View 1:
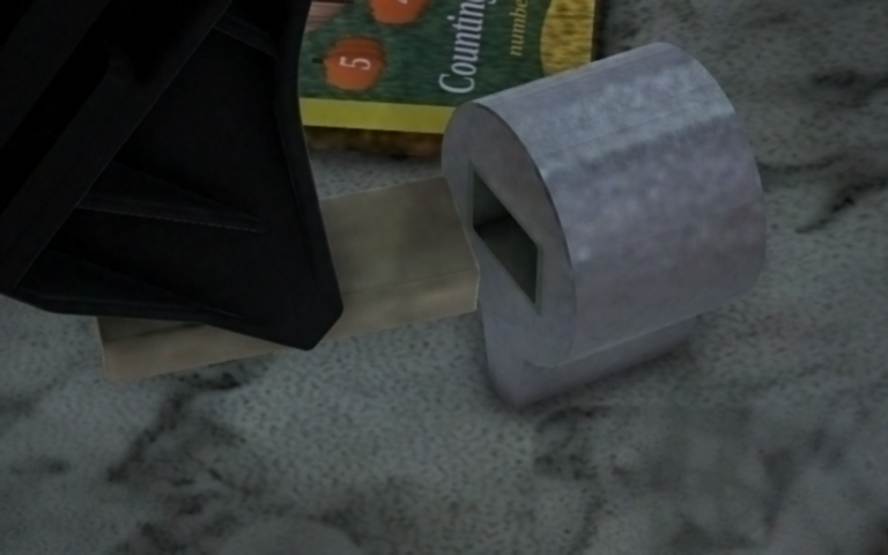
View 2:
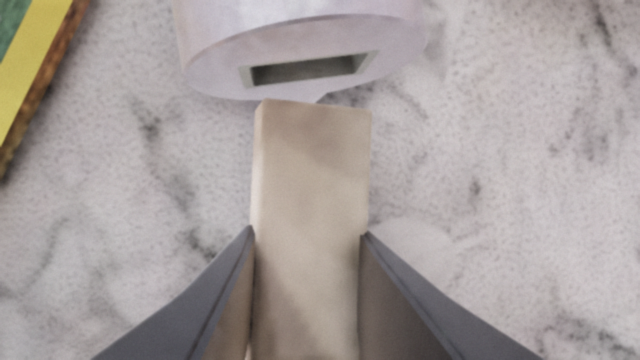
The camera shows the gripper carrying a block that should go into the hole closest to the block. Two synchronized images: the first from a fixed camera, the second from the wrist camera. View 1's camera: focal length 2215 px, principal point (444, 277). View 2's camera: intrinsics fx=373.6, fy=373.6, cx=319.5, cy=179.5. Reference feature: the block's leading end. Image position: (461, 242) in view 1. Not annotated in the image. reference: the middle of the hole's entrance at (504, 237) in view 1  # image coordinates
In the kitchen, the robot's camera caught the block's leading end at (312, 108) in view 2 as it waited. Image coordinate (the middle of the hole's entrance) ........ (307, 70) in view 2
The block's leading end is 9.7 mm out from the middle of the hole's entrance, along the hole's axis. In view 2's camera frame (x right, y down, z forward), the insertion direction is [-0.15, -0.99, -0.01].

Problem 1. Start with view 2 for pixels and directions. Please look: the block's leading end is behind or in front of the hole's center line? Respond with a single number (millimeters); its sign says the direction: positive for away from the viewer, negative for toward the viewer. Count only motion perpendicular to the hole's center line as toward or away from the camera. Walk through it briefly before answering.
View 2: leading end at (312, 108), hole at (307, 70)
View 1: leading end at (461, 242), hole at (504, 237)
Let g be the gap along the axis, d the offset away from view 2's camera, and s the offset to the right in view 2
s ≈ -0.2 mm
In view 2 it looks 8.7 mm out along the axis: 0.96 g + 0.28 d = 8.7
In view 1 it looks -1.7 mm across the axis (down is positive): 0.78 d + 0.62 s = -1.7
Solving: g = 9.7 mm, d = -2.0 mm
Answer: -2.0

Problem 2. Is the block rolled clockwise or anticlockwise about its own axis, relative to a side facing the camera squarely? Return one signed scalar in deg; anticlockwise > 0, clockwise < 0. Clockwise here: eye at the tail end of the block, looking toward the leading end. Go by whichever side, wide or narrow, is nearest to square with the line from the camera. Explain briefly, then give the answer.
Across its leading end, its midline runs from (258, 103) to (361, 114)
Square to the camera, that would run from (258, 105) to (365, 111)
So it's rolled about 15° clockwise
Answer: -15

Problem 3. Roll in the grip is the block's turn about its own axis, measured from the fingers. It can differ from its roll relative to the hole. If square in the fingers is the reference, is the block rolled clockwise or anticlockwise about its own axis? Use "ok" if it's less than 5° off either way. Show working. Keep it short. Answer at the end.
Across its leading end, its midline runs from (258, 103) to (361, 114)
Square in the fingers, that would run from (258, 105) to (364, 112)
So it's rolled about 12° clockwise
Answer: clockwise

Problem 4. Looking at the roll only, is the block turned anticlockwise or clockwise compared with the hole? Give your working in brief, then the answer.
Across its leading end, its midline runs from (258, 103) to (361, 114)
Matched to the hole, that would run from (258, 105) to (364, 112)
So it's rolled about 11° clockwise
Answer: clockwise

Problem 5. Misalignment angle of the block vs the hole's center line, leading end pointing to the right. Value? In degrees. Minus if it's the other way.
11

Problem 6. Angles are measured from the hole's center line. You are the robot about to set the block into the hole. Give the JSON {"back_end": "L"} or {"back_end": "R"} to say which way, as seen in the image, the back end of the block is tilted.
{"back_end": "L"}
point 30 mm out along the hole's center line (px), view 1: (372, 282)
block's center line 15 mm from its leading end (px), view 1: (390, 256)
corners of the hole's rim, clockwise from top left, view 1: (473, 169), (537, 246), (535, 305), (472, 228)
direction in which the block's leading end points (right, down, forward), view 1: [0.96, -0.19, 0.20]
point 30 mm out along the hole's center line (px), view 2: (326, 192)
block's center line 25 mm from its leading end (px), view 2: (307, 213)
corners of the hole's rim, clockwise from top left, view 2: (248, 67), (369, 52), (354, 73), (253, 86)
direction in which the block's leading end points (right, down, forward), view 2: [0.05, -1.00, 0.01]
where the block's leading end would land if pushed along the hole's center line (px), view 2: (305, 68)
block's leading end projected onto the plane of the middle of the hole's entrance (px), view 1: (503, 228)

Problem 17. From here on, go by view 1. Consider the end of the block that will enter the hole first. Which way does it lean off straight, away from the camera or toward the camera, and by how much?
Toward the camera, 9°

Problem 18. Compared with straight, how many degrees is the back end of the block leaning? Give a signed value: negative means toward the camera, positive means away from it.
+9°
